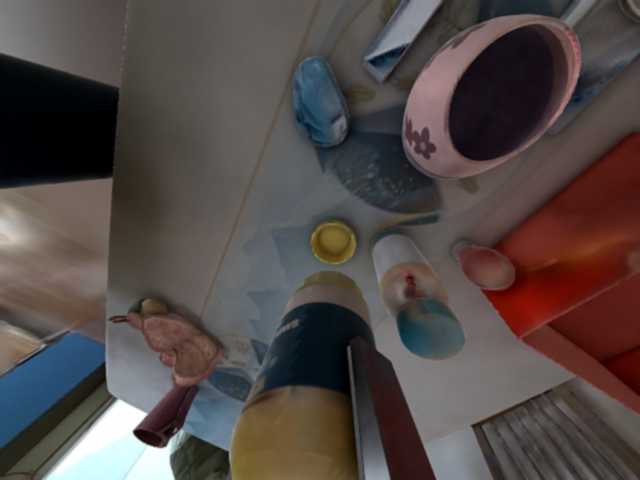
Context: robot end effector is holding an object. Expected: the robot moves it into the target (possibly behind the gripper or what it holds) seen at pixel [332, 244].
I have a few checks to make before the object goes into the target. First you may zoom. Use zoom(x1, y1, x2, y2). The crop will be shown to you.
zoom(110, 90, 500, 480)
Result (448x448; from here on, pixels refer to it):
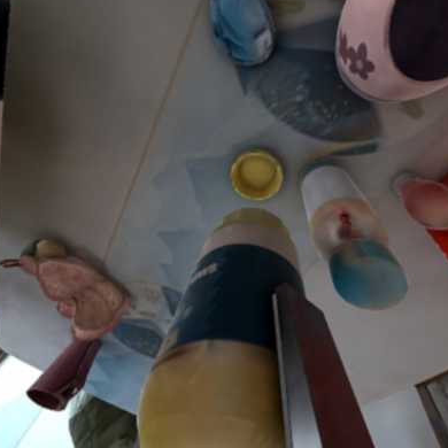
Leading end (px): (252, 239)
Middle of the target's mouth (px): (255, 177)
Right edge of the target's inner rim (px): (280, 181)
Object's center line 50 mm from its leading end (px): (245, 299)
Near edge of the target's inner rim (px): (259, 154)
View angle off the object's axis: 37°
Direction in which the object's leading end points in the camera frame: [0.12, -0.35, 0.93]
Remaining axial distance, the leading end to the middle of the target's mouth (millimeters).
Unclear at this size: roughly 104 to 131 mm. A closer look would settle it.
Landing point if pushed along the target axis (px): (260, 177)
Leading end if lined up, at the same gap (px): (244, 238)
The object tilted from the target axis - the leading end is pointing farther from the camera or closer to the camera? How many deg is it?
Farther, 3°
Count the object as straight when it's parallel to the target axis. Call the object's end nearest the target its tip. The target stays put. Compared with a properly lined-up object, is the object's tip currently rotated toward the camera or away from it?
The tip is rotated 3° away from the camera.
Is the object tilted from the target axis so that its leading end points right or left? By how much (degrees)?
Left, 1°
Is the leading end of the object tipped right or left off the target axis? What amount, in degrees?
Left, 1°
